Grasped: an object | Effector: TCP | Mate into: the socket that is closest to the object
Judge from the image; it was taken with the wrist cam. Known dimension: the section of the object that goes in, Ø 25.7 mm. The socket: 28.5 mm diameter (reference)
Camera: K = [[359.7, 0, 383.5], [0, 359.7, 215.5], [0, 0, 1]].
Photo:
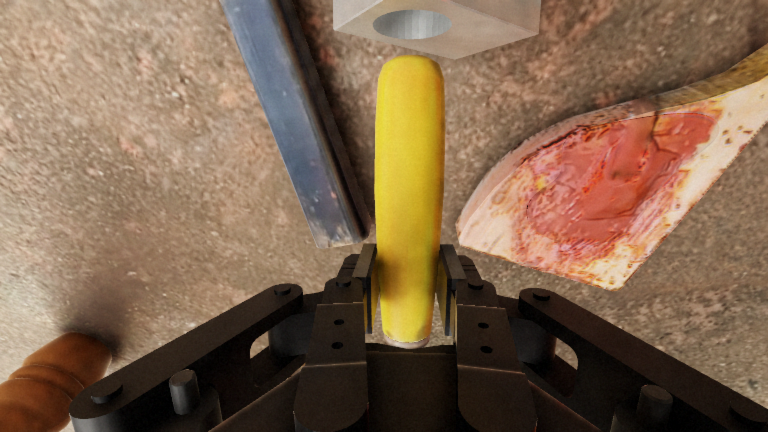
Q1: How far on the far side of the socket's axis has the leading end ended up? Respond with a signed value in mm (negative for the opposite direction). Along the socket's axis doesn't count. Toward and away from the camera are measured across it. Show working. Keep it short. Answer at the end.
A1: Leading end at (411, 57), socket at (411, 26)
Gap along the axis ≈ 10.4 mm
Pushed straight in, it lands at (412, 28)
Its miss has a component of 2.4 px further from the camera
Scale that way ≈ 1.01 px/mm
Offset = 2.4 / 1.01 = 2.4 mm
So: 2.4
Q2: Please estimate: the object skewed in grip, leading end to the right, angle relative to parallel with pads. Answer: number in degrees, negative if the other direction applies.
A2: 0
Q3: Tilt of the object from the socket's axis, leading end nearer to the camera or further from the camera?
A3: nearer
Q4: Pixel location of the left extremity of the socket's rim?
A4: (372, 26)
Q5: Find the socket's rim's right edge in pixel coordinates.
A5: (451, 25)
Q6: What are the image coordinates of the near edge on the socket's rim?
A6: (412, 9)
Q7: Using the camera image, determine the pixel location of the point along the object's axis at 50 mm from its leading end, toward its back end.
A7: (409, 190)
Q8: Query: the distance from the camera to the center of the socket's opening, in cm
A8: 14.8 cm
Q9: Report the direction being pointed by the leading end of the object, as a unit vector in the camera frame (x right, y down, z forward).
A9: [0.00, -0.98, -0.21]
